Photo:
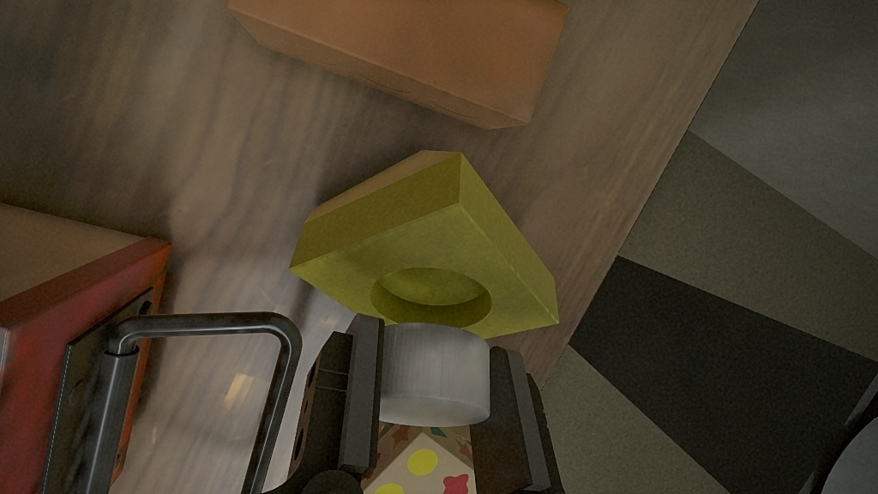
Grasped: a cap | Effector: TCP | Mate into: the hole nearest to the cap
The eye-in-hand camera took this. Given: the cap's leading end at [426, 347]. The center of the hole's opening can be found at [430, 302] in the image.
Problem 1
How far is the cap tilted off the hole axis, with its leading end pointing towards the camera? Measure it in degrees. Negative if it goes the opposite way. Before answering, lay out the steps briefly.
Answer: Leading end at [426, 347]
10 mm back along its center line: [423, 382]
If it were straight, that would be at [423, 381]
The difference has a component of 1.0 px away from the camera
At about 1.28 px/mm, that's 1.0 / 1.28 = 0.8 mm
Its back end leans asin(0.8 / 10) = 5° that way, so its leading end points towards the camera
Final answer: 5
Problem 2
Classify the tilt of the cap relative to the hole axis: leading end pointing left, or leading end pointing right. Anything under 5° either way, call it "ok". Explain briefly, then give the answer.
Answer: Leading end at [426, 347]
10 mm back along its center line: [423, 382]
If it were straight, that would be at [423, 381]
The difference has a component of 0.7 px right
At about 3.59 px/mm, that's 0.7 / 3.59 = 0.2 mm
Its back end leans asin(0.2 / 10) = 1° that way, so its leading end points left
Final answer: ok
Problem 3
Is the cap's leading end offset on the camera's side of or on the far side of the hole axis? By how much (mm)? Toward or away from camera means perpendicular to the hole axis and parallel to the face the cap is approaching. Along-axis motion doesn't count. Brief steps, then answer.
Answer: Leading end at [426, 347], hole at [430, 302]
Gap along the axis ≈ 22.6 mm
Pushed straight in, it lands at [432, 282]
Its miss has a component of 20.3 px towards the camera
Scale that way ≈ 1.55 px/mm
Offset = 20.3 / 1.55 = 13.1 mm
Final answer: 13.1 mm to the camera's side
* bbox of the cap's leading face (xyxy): [363, 322, 489, 366]
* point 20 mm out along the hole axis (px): [425, 356]
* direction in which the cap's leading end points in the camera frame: [0.05, -0.84, 0.55]
